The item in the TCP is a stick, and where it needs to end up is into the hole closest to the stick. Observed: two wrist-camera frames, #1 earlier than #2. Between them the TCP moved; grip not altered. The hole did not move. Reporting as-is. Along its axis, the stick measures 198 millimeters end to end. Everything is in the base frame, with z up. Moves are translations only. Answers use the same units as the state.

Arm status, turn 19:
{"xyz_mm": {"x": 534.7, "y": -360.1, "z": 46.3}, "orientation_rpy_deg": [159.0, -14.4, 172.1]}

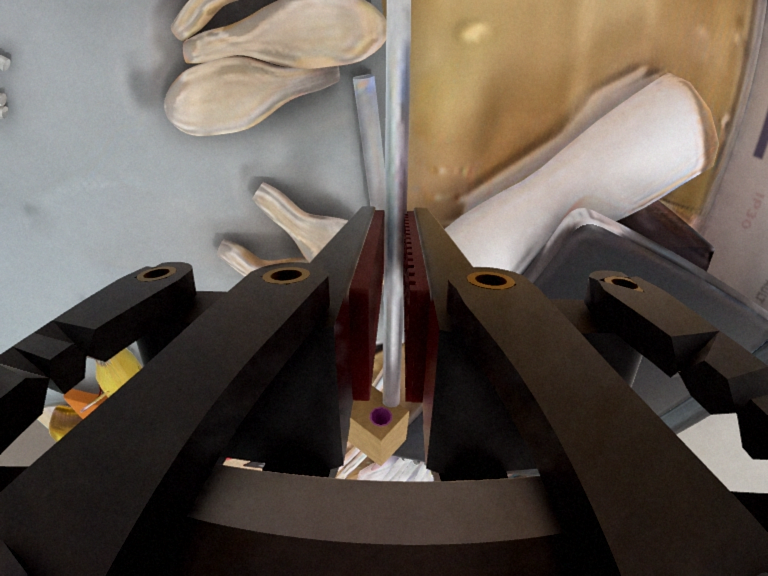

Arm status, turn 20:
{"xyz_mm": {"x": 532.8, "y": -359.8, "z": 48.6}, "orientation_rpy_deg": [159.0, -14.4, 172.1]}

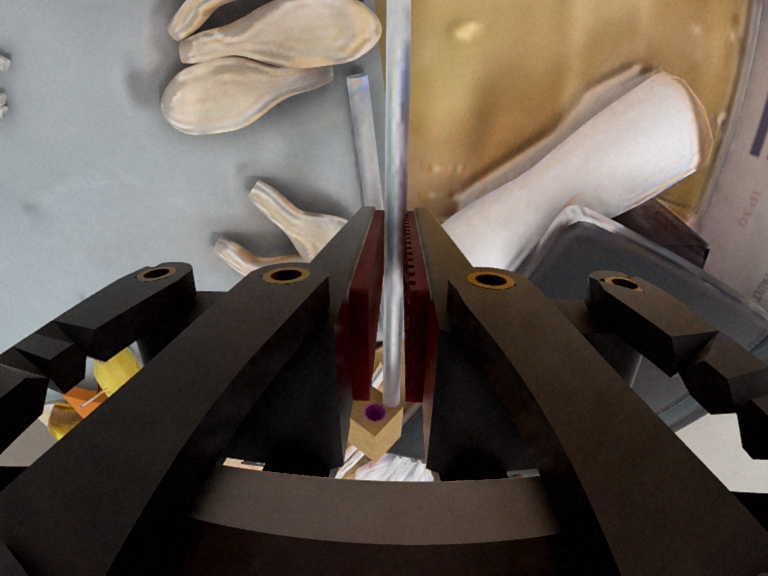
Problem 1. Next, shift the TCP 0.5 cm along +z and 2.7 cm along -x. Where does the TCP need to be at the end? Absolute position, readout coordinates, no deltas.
{"x": 505.8, "y": -359.8, "z": 53.6}
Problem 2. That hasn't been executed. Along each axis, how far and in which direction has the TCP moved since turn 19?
{"x": -1.9, "y": 0.3, "z": 2.3}
